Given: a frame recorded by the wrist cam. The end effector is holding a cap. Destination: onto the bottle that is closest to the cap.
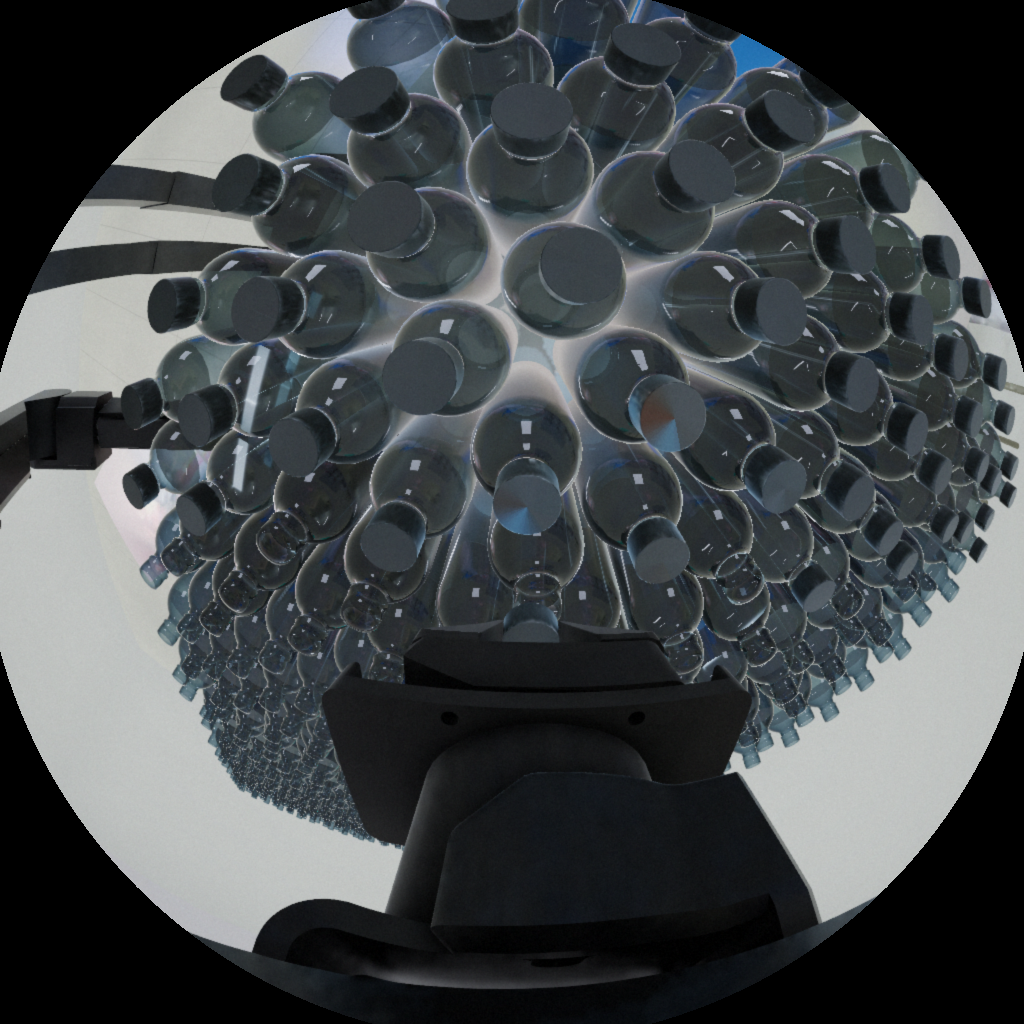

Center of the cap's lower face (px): (530, 625)
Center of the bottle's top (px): (537, 613)
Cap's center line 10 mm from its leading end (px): (530, 637)
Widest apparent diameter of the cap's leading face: 54 px
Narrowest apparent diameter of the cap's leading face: 44 px
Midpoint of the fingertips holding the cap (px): (530, 633)
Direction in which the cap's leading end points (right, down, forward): [0.03, -0.29, 0.96]
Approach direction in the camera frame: [0.03, -0.51, 0.86]
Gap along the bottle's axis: 4.9 mm
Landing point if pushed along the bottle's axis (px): (530, 618)
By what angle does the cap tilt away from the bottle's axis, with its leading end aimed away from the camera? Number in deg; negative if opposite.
14
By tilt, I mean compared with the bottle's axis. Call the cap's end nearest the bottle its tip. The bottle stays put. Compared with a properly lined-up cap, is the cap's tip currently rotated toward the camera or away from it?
The tip is rotated 14° away from the camera.
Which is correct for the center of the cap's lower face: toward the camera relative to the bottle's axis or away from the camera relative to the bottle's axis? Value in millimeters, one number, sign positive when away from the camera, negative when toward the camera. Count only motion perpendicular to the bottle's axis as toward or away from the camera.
4.0
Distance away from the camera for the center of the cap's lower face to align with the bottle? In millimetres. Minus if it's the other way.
-4.0
